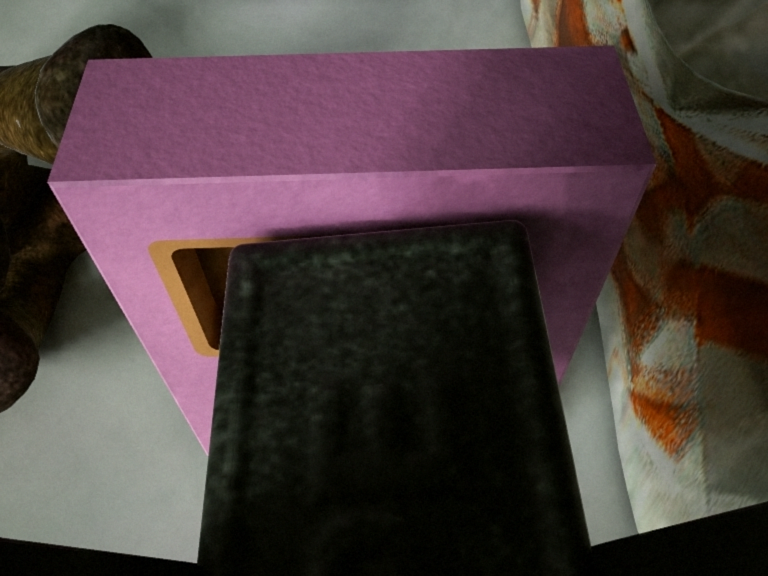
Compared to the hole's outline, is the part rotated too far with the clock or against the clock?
against

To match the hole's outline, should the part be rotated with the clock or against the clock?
with

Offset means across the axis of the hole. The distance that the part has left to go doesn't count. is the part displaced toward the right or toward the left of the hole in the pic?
toward the right

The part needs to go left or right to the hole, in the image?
Left

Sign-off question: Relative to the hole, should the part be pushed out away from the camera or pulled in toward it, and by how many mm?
Out away from the camera, 10.8 mm

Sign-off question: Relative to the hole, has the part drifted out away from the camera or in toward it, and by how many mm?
In toward the camera, 10.8 mm
